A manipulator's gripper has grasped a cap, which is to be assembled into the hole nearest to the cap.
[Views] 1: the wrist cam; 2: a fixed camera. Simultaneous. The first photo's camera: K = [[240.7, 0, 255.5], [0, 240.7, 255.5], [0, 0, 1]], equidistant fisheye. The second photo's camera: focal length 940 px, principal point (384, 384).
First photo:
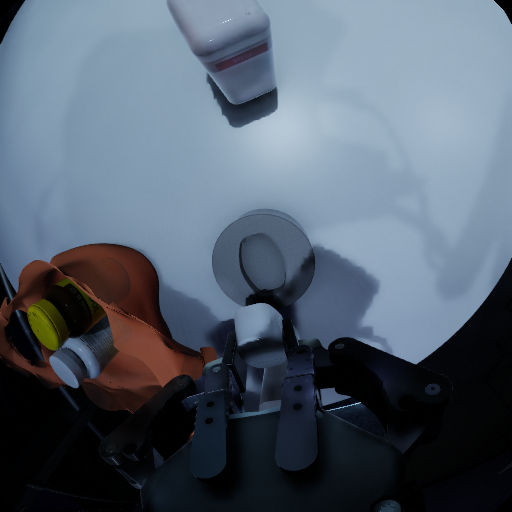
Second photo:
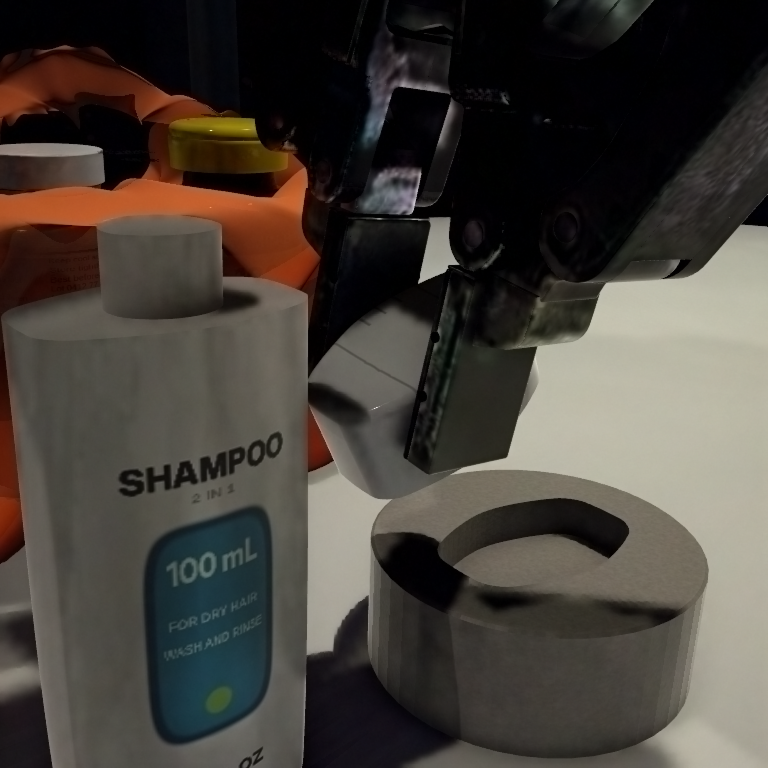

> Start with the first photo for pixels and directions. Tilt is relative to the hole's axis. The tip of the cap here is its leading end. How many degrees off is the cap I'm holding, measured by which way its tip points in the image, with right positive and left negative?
-17°
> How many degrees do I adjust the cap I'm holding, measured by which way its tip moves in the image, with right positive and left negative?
17°
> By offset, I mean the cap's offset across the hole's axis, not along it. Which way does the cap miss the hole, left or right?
right
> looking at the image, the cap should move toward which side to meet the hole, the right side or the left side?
the left side
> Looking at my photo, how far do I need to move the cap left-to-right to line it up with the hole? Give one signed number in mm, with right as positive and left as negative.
-5.9 mm
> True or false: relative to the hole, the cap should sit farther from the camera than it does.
False
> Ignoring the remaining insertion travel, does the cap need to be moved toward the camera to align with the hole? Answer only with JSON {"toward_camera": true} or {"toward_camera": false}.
{"toward_camera": true}
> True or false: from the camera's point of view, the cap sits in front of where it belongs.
False
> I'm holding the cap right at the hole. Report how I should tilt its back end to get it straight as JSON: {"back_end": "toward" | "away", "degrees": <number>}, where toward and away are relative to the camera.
{"back_end": "toward", "degrees": 22}
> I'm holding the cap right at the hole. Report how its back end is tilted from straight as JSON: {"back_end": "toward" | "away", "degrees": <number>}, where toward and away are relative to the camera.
{"back_end": "away", "degrees": 22}
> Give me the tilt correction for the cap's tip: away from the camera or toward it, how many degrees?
Away from the camera, 22°
